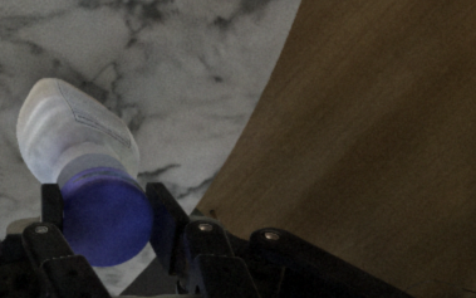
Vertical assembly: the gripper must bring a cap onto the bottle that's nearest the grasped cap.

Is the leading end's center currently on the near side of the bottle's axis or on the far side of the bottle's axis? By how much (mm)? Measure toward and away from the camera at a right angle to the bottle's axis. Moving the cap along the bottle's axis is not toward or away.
1.6 mm to the far side
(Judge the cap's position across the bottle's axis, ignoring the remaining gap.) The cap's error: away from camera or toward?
Away from the camera.
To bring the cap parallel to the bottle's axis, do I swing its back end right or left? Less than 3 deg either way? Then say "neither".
neither
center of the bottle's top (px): [93, 188]
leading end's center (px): [100, 209]
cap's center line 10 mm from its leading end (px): [104, 221]
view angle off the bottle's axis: 27 deg
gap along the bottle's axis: 18.0 mm
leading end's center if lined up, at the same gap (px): [99, 206]
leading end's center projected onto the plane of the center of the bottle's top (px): [94, 191]
